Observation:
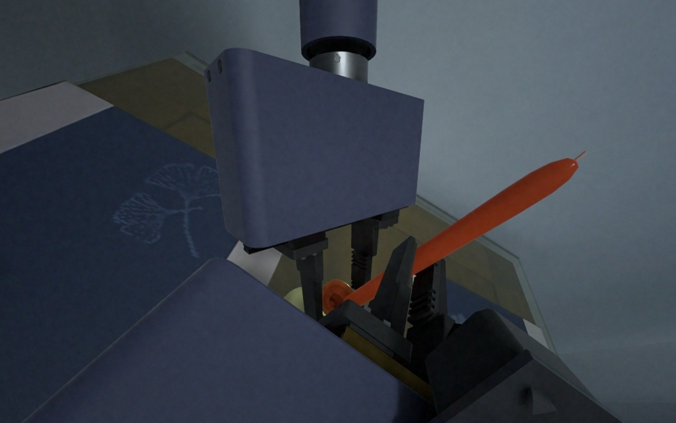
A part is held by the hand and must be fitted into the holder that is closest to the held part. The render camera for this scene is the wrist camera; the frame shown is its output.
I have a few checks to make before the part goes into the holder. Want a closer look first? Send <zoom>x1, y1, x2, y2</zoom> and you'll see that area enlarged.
<zoom>310, 270, 410, 370</zoom>
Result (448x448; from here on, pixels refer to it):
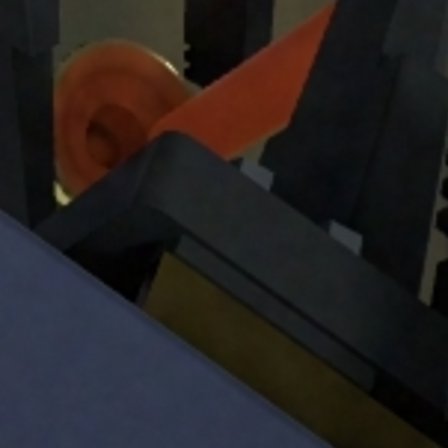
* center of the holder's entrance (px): [128, 129]
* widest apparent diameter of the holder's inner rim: 176 px
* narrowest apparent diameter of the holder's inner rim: 141 px
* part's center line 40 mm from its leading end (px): [289, 77]
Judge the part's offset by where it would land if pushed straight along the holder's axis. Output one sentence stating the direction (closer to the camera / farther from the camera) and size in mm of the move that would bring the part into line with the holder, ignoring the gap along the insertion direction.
Move it 5.8 mm closer to the camera.
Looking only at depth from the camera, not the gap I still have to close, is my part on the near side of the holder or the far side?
It's on the far side.
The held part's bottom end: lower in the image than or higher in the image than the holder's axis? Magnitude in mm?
lower, 7.1 mm
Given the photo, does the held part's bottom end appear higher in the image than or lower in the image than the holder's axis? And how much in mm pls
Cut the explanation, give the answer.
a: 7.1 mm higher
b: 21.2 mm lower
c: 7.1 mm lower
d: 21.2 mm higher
c
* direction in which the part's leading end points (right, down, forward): [-0.42, 0.57, 0.70]
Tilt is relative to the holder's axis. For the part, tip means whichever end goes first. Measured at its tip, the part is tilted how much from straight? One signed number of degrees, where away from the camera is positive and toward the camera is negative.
+2.2°
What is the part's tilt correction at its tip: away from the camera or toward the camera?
The tip needs 2.2° toward the camera.
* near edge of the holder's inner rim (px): [63, 167]
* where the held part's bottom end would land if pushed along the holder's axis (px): [170, 152]
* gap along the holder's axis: 1.3 mm
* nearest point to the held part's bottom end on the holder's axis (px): [132, 127]
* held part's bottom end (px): [173, 150]
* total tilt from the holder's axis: 2.7 degrees
